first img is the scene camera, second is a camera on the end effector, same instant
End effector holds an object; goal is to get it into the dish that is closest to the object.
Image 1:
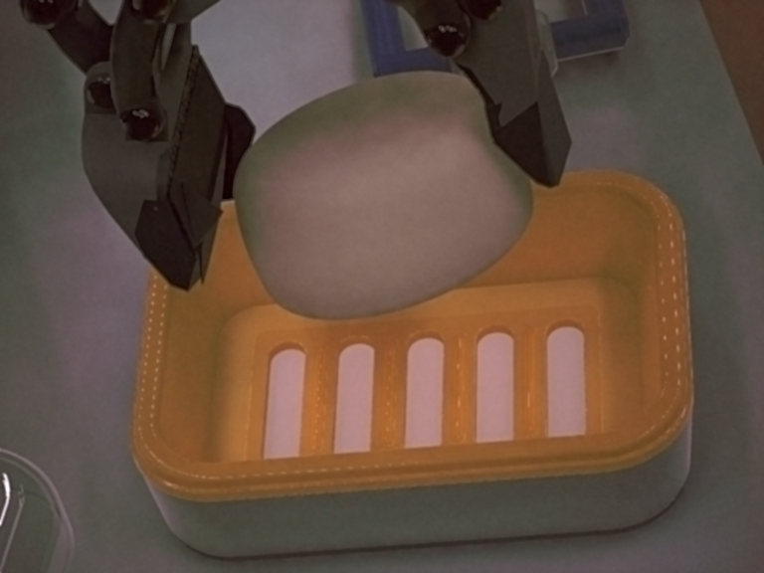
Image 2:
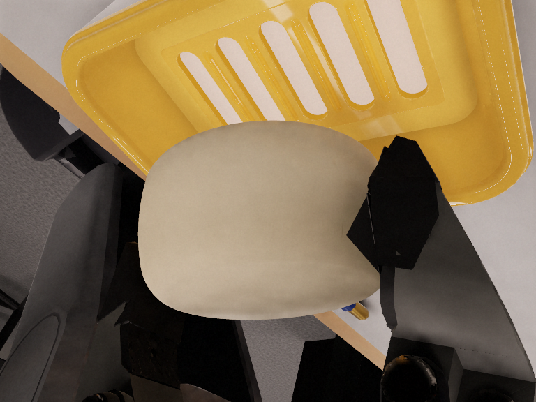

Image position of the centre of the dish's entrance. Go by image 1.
[408, 317]
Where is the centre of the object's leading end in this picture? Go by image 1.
[402, 251]
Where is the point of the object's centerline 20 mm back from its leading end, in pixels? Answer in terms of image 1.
[375, 177]
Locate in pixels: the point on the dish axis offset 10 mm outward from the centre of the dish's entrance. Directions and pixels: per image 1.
[402, 288]
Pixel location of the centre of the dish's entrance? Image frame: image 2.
[275, 129]
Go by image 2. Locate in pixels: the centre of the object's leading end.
[263, 183]
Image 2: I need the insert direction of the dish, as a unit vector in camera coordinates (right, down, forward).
[0.26, -0.78, 0.57]
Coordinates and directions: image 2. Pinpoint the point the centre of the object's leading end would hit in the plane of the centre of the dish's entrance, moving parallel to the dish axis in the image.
[279, 140]
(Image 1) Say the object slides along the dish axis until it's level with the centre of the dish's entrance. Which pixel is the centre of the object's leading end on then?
[413, 303]
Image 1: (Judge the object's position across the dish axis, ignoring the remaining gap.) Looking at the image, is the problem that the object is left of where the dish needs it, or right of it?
It's right of it.
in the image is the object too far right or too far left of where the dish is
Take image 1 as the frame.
too far right
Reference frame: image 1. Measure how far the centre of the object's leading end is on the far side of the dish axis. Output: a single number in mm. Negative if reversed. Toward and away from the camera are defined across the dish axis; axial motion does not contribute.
4.2
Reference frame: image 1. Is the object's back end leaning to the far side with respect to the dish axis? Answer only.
yes
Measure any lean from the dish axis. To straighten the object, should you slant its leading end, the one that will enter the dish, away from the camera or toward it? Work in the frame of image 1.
away
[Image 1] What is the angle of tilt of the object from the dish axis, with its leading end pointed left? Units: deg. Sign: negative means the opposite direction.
-8
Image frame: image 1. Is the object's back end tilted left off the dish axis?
yes
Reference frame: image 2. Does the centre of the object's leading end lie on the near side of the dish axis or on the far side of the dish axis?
far side
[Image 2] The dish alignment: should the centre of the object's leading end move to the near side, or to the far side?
near side
